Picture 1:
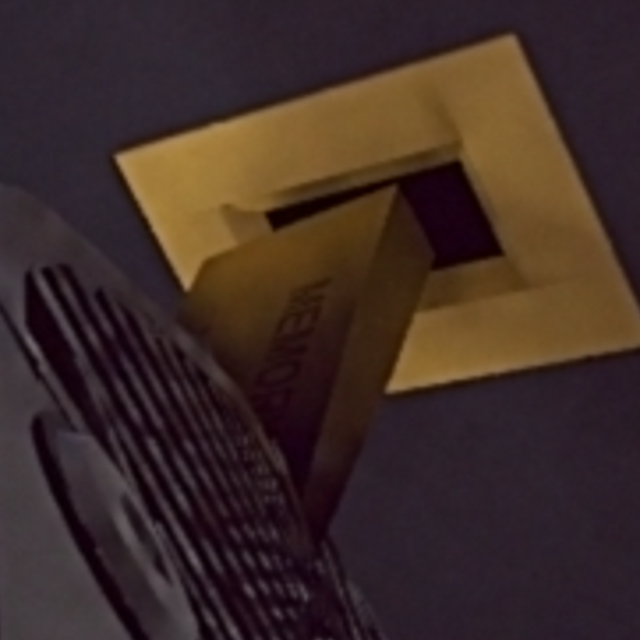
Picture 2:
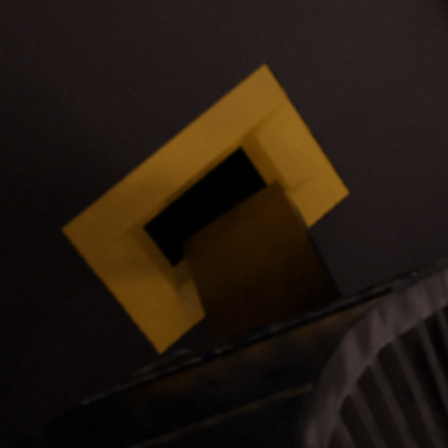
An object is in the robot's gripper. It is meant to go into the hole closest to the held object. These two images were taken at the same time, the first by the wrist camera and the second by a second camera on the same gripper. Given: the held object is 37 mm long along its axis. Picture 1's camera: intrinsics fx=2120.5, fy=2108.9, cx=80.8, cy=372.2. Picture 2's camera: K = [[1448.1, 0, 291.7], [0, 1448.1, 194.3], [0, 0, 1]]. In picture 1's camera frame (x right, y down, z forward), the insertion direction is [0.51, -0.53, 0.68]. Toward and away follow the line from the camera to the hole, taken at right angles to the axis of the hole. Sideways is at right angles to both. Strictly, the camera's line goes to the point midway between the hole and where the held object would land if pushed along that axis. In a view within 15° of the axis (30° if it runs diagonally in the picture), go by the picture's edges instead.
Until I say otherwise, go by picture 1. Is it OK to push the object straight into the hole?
Not yet. Swing the object's tail end 9° left and 13° away from the camera, pivoting on its leading end. Move the object 2 mm right. Then guide it straight in.

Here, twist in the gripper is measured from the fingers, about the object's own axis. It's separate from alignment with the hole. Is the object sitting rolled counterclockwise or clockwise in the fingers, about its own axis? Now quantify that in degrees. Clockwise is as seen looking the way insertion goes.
clockwise, 1°
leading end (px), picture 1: (317, 257)
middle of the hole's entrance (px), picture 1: (369, 246)
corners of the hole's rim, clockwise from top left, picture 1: (229, 212), (457, 152), (518, 282), (290, 330)
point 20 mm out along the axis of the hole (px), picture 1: (191, 456)
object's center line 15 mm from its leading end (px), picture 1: (256, 402)
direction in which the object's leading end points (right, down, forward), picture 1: [0.28, -0.49, 0.82]
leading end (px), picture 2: (240, 227)
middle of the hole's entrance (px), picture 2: (212, 210)
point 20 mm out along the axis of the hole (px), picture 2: (302, 276)
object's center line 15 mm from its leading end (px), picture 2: (270, 300)
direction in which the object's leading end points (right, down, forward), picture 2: [-0.21, -0.42, 0.88]
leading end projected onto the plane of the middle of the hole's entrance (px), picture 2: (226, 216)
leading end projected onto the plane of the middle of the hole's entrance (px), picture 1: (345, 225)

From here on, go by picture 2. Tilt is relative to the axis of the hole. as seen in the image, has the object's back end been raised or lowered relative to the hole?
it's been lowered.
